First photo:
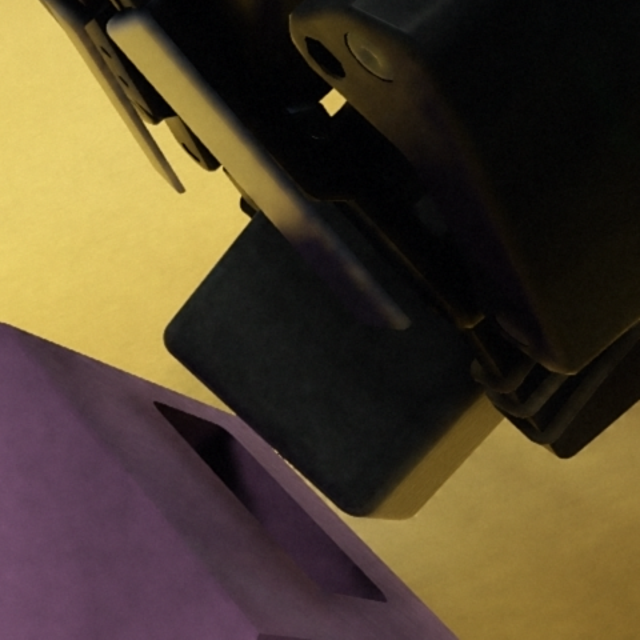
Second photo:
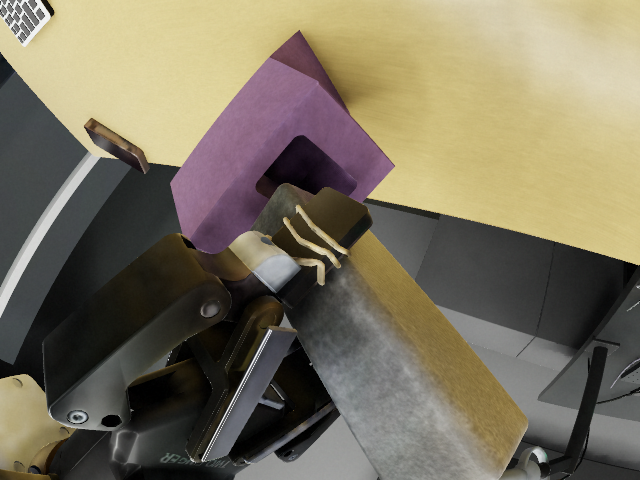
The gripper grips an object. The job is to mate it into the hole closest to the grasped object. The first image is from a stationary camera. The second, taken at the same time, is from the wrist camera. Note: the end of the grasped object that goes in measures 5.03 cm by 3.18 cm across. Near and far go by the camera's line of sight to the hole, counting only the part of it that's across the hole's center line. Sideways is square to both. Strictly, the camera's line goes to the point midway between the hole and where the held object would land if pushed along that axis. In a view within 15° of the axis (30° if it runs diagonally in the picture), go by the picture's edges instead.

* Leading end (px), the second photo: (302, 222)
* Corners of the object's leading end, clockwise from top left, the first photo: (152, 341), (217, 363), (398, 526), (346, 523)
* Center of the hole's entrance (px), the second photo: (310, 185)
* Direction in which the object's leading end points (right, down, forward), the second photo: [-0.45, -0.62, 0.64]
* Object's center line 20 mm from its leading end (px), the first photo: (342, 351)
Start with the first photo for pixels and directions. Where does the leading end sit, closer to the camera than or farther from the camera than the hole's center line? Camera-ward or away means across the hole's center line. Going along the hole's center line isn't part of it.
Closer
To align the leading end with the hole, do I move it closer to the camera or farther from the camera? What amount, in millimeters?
13 mm farther
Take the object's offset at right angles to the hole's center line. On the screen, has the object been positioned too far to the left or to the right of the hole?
It has been positioned too far to the left.
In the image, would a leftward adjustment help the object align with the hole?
No
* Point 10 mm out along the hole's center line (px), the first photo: (299, 460)
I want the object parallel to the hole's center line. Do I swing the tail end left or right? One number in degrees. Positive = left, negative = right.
-1
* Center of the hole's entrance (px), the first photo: (266, 497)
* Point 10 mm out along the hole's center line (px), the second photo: (320, 196)
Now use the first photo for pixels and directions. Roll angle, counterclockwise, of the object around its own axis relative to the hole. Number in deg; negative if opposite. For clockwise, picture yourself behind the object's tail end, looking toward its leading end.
8
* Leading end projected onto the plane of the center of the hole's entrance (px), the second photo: (290, 207)
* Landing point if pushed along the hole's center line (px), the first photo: (228, 483)
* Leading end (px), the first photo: (273, 432)
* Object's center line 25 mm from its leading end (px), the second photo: (327, 257)
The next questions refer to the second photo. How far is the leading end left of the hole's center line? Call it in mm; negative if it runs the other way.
14
